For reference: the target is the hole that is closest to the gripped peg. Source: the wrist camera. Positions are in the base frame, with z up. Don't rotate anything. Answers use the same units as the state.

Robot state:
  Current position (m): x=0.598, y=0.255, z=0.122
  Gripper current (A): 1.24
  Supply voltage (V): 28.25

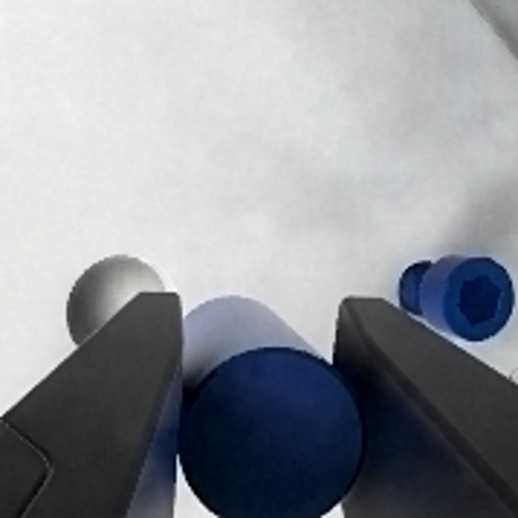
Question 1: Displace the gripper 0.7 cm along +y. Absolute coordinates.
x=0.598, y=0.262, z=0.122
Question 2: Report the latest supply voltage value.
28.25 V
